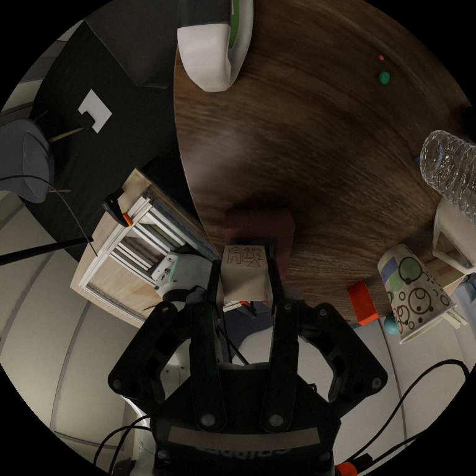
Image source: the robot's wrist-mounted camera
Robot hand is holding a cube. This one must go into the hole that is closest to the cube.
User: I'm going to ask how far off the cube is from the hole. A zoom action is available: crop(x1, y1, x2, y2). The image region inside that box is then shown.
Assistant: crop(190, 200, 290, 300)
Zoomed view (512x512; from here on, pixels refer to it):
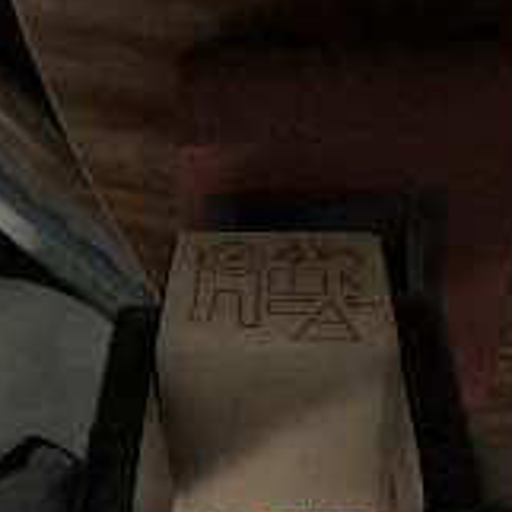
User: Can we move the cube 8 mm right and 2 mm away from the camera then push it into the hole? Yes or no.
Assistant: No. Swing the cube's tail end 15° away from the camera, pivoting on its leading end. Then make that move, and slide it straight in.
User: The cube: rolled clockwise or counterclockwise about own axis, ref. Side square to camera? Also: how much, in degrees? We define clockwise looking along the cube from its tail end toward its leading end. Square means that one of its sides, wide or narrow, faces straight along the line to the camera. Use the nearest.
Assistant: 1° counterclockwise
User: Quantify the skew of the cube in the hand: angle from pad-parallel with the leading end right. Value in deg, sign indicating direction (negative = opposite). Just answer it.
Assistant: -1
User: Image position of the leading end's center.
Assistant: [278, 313]
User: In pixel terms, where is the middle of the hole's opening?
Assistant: [327, 276]
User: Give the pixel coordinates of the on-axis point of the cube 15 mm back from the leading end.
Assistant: [278, 370]
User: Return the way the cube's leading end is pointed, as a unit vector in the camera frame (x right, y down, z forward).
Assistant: [0.03, -0.44, 0.90]
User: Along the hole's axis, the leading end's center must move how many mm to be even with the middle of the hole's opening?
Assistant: 10 mm
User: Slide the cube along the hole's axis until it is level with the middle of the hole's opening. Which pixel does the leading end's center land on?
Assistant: [277, 268]
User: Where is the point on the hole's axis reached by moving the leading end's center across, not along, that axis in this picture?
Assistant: [330, 320]
